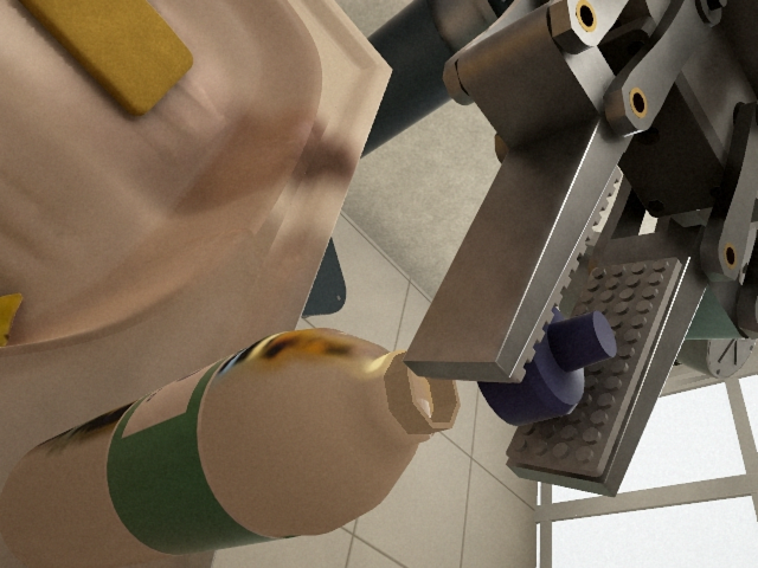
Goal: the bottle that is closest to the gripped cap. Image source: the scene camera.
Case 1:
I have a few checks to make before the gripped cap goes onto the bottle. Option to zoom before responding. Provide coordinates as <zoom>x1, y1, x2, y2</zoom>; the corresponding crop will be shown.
<zoom>380, 250, 680, 550</zoom>
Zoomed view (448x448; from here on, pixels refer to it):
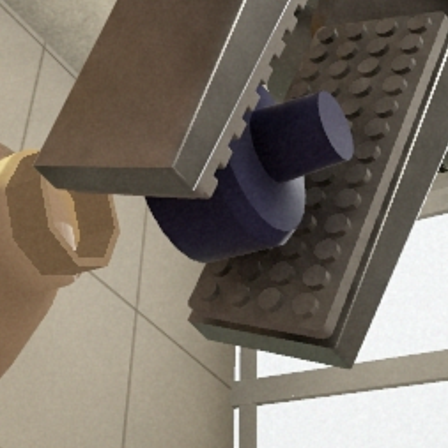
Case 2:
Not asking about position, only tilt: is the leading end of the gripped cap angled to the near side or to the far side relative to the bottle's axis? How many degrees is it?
1 deg to the far side
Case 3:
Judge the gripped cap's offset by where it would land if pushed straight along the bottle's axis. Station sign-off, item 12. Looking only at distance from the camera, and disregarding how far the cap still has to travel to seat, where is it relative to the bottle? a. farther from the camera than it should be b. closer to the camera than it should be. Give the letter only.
b
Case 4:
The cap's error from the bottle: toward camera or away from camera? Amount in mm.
Toward camera, 2.3 mm.
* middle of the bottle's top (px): (81, 205)
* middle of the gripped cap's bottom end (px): (184, 172)
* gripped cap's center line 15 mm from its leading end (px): (284, 141)
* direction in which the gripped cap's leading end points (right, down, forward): [-0.73, 0.35, 0.59]
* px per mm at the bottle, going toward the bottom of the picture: 6.7
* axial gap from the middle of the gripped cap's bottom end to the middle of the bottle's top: 19.5 mm
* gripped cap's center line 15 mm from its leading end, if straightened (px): (284, 141)
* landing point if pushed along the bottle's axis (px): (73, 207)
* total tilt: 1 deg
